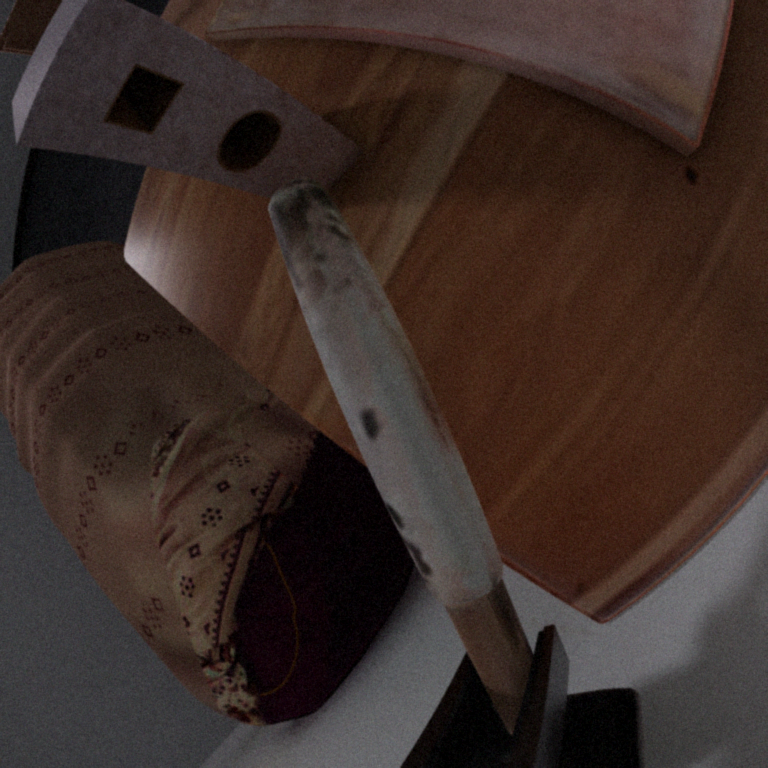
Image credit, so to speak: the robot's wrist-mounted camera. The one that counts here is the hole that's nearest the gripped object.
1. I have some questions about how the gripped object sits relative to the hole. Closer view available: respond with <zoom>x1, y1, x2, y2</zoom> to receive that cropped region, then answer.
<zoom>140, 60, 550, 470</zoom>
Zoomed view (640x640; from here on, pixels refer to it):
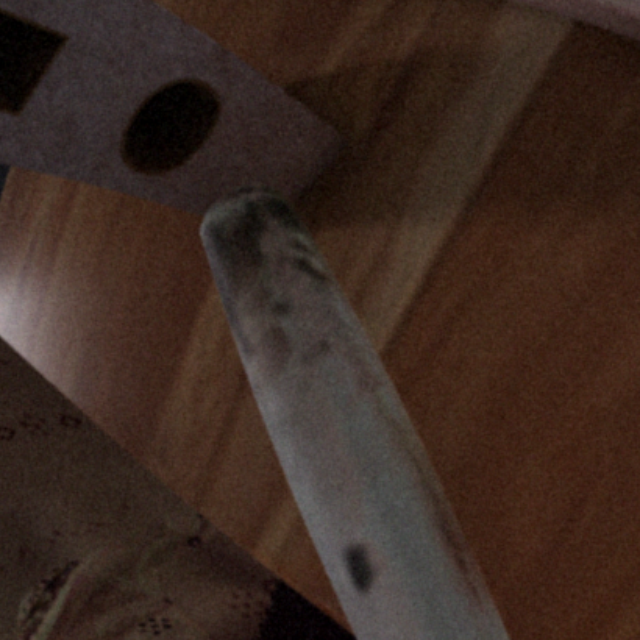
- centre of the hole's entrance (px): x=171, y=128
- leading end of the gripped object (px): x=243, y=211
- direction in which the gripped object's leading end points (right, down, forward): [-0.41, -0.90, 0.14]
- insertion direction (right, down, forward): [-0.65, -0.75, 0.08]
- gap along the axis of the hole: 30 mm
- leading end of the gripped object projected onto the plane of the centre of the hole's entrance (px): x=182, y=152
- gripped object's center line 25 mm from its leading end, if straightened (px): x=305, y=275
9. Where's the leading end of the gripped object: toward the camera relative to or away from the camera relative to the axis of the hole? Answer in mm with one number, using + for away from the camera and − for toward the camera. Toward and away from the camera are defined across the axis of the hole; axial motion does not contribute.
10
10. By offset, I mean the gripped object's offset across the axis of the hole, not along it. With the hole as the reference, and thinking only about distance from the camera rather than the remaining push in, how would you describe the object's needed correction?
Closer to the camera
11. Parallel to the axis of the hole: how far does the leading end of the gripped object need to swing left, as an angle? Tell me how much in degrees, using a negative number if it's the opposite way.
15
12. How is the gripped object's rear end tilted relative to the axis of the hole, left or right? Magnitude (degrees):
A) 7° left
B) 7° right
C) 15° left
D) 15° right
C
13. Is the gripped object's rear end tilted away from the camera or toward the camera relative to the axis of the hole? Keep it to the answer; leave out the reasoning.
toward
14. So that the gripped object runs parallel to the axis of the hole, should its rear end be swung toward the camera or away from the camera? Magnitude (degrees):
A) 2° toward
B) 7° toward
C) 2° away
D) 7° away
D
